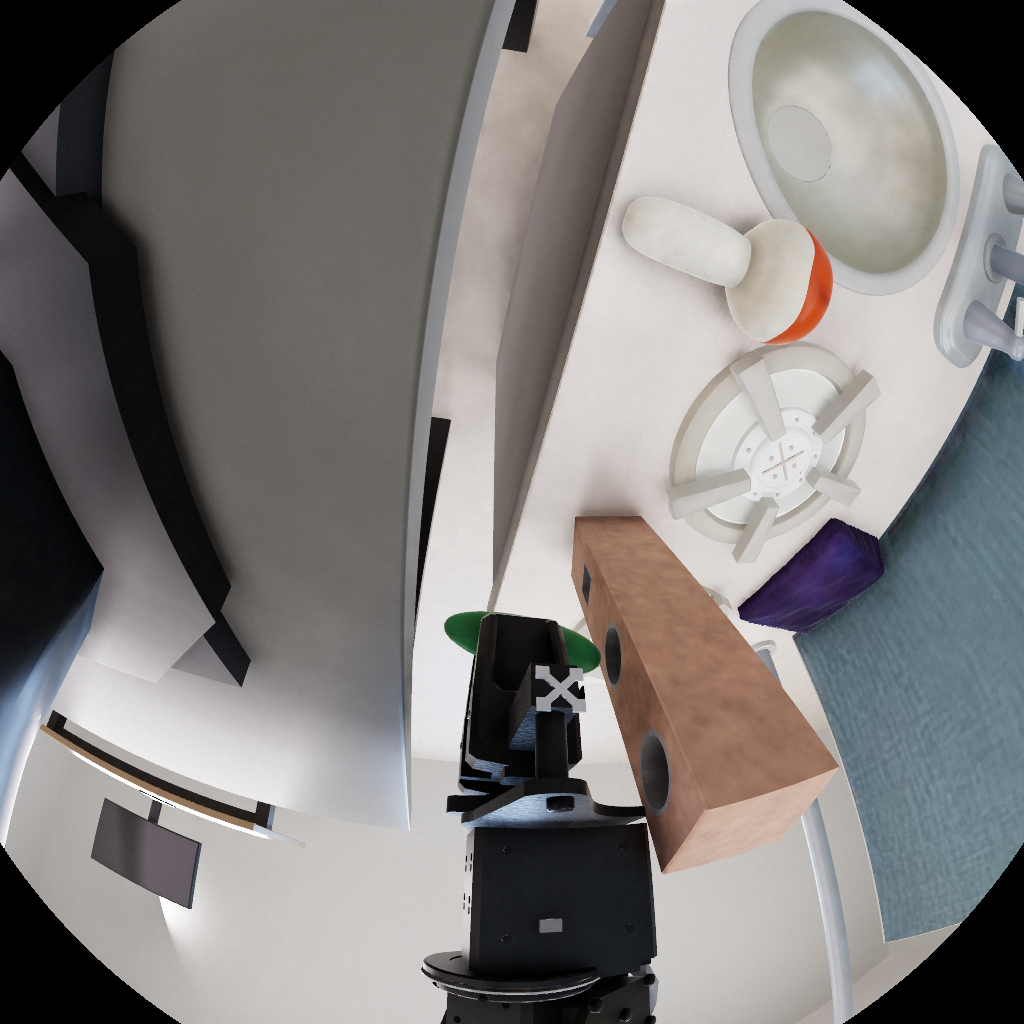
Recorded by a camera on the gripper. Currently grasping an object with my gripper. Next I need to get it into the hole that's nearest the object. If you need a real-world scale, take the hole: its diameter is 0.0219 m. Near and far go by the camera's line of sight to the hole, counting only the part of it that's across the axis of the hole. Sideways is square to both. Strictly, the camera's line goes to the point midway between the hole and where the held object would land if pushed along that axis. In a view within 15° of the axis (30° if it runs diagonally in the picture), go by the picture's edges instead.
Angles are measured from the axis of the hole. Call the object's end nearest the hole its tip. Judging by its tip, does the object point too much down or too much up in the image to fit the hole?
down

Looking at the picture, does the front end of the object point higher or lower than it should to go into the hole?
lower

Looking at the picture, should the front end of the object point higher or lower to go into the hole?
higher

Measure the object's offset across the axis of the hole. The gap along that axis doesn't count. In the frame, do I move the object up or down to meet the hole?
up

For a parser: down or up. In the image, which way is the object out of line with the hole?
down
